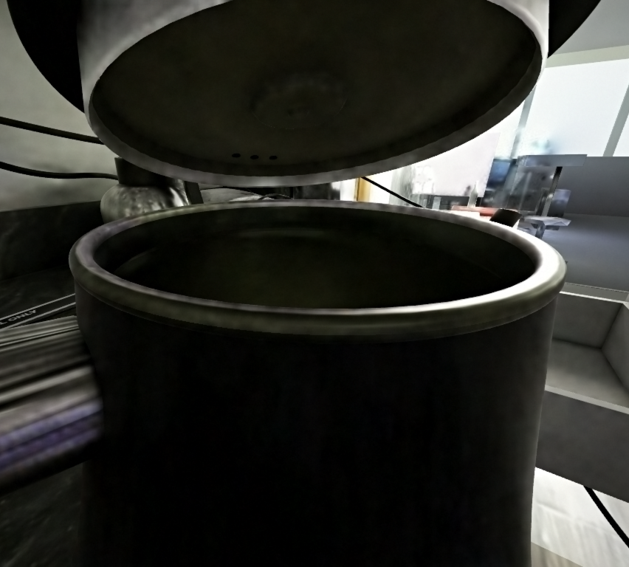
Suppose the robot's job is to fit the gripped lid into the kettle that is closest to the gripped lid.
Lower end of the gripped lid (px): (299, 144)
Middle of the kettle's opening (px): (301, 223)
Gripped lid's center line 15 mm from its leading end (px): (295, 59)
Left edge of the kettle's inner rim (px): (122, 220)
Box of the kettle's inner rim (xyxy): [90, 200, 533, 303]
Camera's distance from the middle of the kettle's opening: 6.5 cm
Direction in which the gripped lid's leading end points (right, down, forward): [0.06, 1.00, 0.08]
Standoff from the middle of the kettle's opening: 14.7 mm
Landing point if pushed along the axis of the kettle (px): (297, 223)
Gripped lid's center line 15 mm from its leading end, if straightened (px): (302, 46)

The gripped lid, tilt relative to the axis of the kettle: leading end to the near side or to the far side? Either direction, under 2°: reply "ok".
Near side

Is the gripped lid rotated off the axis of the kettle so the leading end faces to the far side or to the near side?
Near side

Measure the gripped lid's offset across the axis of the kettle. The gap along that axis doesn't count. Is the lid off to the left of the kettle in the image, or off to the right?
It's off to the left.

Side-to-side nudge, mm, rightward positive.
0.8 mm

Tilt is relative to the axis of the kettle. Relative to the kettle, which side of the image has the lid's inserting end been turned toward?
Right
